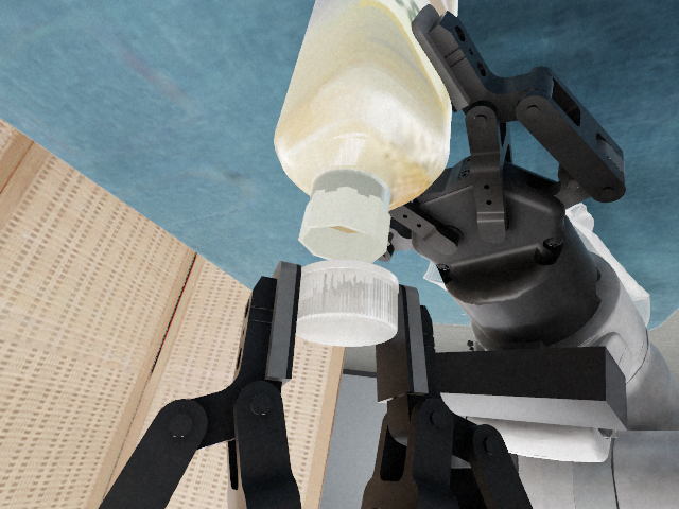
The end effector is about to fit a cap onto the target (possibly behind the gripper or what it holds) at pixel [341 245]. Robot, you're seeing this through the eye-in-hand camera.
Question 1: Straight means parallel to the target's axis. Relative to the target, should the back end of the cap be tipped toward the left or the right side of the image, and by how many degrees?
Toward the left side, 7 degrees

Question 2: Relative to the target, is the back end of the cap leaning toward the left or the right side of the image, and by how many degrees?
Toward the right side, 7 degrees

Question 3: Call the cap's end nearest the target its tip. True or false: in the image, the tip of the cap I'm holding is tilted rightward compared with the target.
False

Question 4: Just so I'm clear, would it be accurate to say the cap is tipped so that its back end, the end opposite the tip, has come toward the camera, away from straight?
Yes

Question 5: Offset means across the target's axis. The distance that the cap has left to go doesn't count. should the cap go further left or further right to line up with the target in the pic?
further left

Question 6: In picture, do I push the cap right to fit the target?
No

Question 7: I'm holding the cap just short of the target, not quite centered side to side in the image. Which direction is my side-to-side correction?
Leftward.

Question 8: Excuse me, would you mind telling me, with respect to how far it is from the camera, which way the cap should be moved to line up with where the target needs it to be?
Nearer the camera
